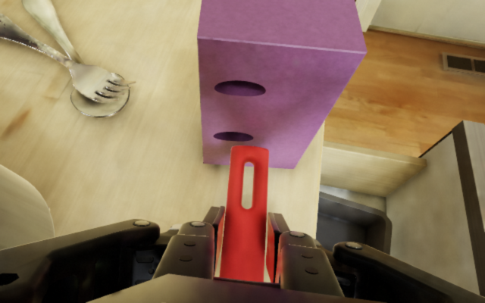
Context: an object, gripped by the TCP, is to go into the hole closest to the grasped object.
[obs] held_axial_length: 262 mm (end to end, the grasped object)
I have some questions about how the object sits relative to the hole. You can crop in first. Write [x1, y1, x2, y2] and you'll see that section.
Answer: [120, 90, 320, 290]
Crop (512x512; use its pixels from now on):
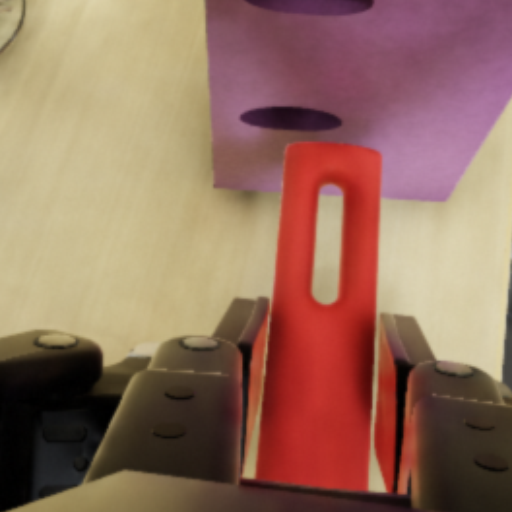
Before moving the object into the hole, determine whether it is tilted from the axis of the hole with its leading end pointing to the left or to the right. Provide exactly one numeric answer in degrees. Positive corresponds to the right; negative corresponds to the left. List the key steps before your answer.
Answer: Leading end at [335, 145]
50 mm back along its center line: [316, 376]
If it were straight, that would be at [332, 375]
The difference has a component of 16.4 px to the left
At about 5.22 px/mm, that's 16.4 / 5.22 = 3.1 mm
Its rear end leans asin(3.1 / 50) = 4° that way, so its leading end points to the right
=> 4
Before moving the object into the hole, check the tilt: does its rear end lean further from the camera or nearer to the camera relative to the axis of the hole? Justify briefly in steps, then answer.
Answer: Leading end at [335, 145]
50 mm back along its center line: [316, 376]
If it were straight, that would be at [332, 375]
The difference has a component of 2.1 px further from the camera
At about 1.09 px/mm, that's 2.1 / 1.09 = 1.9 mm
Its rear end leans asin(1.9 / 50) = 2° that way, so its leading end points nearer to the camera
=> further
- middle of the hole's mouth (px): [291, 118]
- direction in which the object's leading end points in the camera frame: [0.08, -0.90, 0.43]
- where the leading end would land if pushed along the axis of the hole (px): [335, 120]
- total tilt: 4°
